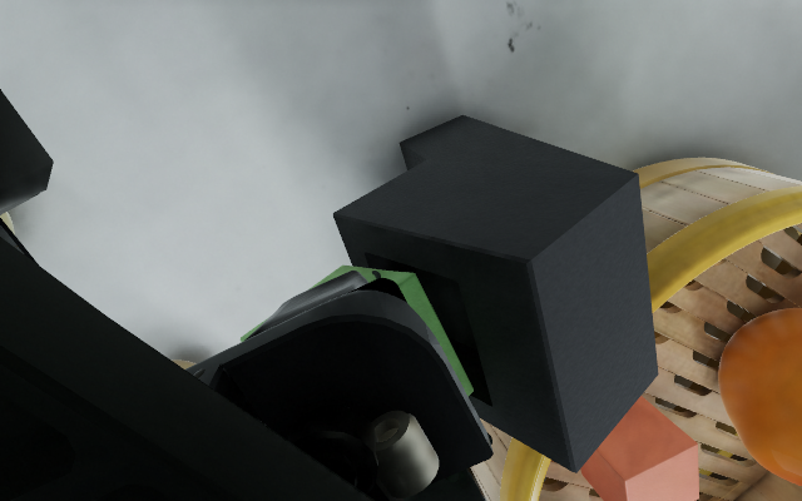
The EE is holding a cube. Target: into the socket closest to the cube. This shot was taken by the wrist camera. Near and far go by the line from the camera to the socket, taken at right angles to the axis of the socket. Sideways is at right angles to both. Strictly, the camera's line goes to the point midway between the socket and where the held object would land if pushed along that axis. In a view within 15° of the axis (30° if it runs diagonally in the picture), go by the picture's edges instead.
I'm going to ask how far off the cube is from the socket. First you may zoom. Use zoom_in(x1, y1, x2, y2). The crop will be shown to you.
zoom_in(260, 160, 540, 440)
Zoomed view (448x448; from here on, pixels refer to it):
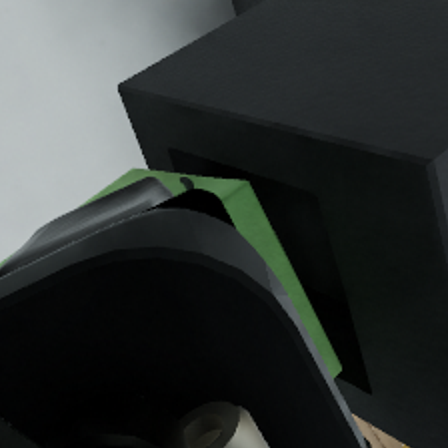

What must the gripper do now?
Swing the cube's back end 4° up in the image, pivoting on its leading end. Roll it 10° clockwise, as seen from its back end. Shift the cube 3.6 mm down in the image. Then push it straight in.

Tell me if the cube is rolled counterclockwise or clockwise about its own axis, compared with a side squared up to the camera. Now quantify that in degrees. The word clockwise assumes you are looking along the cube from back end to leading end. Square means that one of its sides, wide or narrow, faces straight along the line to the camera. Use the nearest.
29° clockwise
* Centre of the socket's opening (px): (265, 266)
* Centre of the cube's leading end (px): (234, 261)
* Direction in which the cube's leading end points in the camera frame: [0.70, -0.54, 0.46]
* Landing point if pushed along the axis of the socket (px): (251, 248)
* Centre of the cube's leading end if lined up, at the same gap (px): (248, 279)
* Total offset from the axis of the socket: 3.6 mm
